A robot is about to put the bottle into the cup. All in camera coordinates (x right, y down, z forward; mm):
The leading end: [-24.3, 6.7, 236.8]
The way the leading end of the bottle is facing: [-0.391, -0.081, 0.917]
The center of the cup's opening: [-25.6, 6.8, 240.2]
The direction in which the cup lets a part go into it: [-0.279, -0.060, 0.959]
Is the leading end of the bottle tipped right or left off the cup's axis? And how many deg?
6.8° left
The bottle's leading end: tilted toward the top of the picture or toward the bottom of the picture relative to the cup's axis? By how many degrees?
1.3° up
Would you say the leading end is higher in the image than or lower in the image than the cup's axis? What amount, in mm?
0 mm
